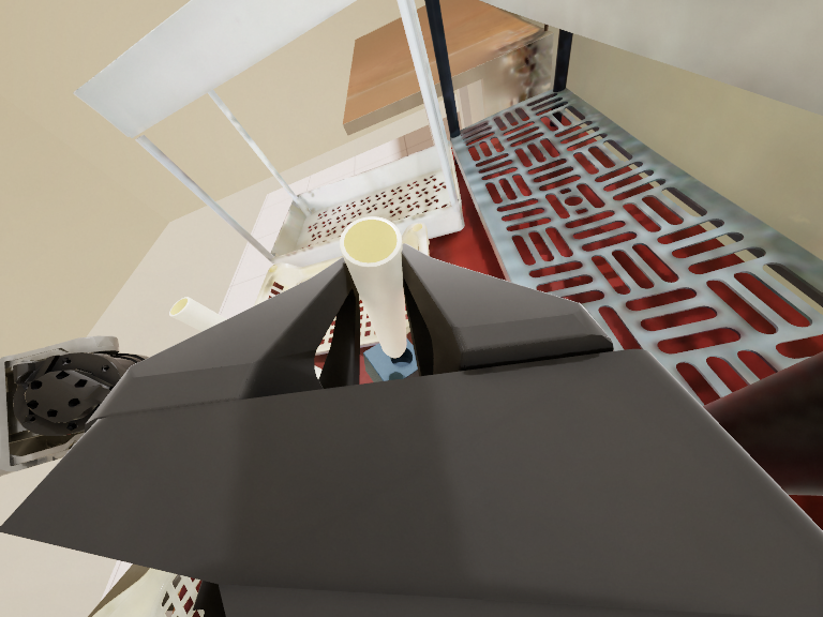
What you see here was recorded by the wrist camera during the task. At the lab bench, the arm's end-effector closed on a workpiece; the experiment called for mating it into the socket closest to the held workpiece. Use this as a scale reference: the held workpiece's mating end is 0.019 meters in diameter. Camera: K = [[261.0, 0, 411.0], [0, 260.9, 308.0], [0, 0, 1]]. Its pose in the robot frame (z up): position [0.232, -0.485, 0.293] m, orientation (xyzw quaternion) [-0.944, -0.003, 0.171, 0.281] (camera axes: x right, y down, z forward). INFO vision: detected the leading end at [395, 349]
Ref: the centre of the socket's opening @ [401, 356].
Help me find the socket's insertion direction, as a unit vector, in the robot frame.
[-0.39, -0.09, -0.92]

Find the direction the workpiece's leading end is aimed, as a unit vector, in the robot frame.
[-0.34, 0.16, -0.93]

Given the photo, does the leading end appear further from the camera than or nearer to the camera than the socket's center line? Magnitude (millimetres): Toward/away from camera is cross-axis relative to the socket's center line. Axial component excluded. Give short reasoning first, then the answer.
Leading end at [395, 349], socket at [401, 356]
Gap along the axis ≈ 28.1 mm
Pushed straight in, it lands at [394, 364]
Its miss has a component of 7.8 px nearer to the camera
Scale that way ≈ 1.0 px/mm
Offset = 7.8 / 1.0 = 7.8 mm
=> 7.8 mm nearer

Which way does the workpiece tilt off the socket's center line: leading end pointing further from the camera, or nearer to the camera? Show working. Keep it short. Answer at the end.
Leading end at [395, 349]
50 mm back along its center line: [390, 330]
If it were straight, that would be at [397, 313]
The difference has a component of 15.9 px nearer to the camera
At about 1.26 px/mm, that's 15.9 / 1.26 = 12.6 mm
Its rear end leans asin(12.6 / 50) = 15° that way, so its leading end points further from the camera
=> Further

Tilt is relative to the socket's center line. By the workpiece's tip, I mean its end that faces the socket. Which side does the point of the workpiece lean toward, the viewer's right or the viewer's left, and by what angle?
The viewer's right, 4°

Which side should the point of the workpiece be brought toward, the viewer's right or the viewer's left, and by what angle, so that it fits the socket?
The viewer's left, 4°

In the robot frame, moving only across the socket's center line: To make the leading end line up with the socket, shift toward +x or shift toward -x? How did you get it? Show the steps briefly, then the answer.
Move to the right ≈ 6.0 mm, along [0.92, 0.05, -0.39]
Move further from the camera ≈ 7.8 mm, along [-0.08, 0.99, -0.07]
x: 6.0 × 0.92 + 7.8 × -0.08 = 4.9 mm
=> +x

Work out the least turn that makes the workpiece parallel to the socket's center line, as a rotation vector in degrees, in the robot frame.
[-14, 3, 5]
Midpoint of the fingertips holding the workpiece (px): [377, 264]
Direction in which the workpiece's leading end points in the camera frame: [0.00, 0.39, 0.92]
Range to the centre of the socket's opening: 24.6 cm
